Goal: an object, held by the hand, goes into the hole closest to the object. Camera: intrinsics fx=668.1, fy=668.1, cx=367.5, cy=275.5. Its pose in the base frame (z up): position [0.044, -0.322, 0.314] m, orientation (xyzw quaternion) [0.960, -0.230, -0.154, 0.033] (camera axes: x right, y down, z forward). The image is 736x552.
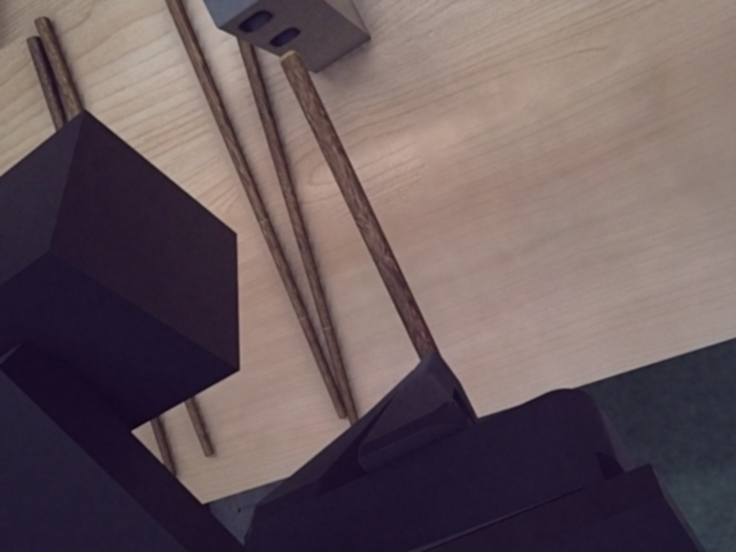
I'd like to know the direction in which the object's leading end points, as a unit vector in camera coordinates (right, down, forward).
[-0.39, -0.86, 0.32]
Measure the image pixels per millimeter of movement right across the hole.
2.8
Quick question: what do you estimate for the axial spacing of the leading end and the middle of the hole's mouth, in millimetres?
16.9 mm
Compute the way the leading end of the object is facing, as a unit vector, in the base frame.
[-0.06, 0.95, -0.31]
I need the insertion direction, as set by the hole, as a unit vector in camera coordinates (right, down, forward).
[-0.45, -0.89, 0.01]
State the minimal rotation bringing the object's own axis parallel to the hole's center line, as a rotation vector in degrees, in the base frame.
[18, 0, -4]
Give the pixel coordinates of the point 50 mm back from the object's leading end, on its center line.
(342, 171)
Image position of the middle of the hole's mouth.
(256, 21)
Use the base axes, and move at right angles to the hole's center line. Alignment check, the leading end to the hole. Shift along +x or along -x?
-x
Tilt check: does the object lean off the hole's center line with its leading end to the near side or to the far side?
far side
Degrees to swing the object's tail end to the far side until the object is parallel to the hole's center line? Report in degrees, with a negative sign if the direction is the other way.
+18
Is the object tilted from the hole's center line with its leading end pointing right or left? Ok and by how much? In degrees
right, 2 degrees
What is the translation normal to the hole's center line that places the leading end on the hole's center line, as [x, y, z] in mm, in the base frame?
[-4.6, 0.0, 1.6]
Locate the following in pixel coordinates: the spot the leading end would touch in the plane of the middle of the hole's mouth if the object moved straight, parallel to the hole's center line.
(268, 15)
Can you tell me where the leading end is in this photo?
(289, 57)
